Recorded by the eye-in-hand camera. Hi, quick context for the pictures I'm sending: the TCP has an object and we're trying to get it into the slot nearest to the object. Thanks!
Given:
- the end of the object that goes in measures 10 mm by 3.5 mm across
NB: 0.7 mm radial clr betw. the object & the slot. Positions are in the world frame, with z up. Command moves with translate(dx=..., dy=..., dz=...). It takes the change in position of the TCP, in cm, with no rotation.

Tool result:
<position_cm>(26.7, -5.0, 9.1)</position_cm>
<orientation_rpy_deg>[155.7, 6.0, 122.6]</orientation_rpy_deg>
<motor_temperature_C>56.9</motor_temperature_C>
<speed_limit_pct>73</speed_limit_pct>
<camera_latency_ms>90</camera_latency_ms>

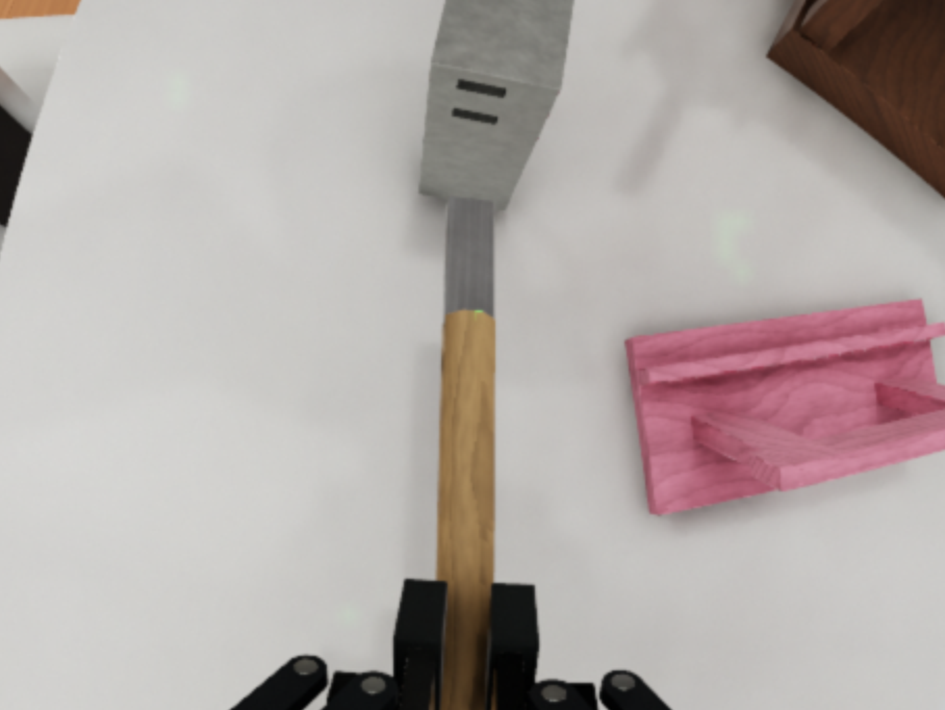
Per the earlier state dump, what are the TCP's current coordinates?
(26.7, -5.0, 9.1)
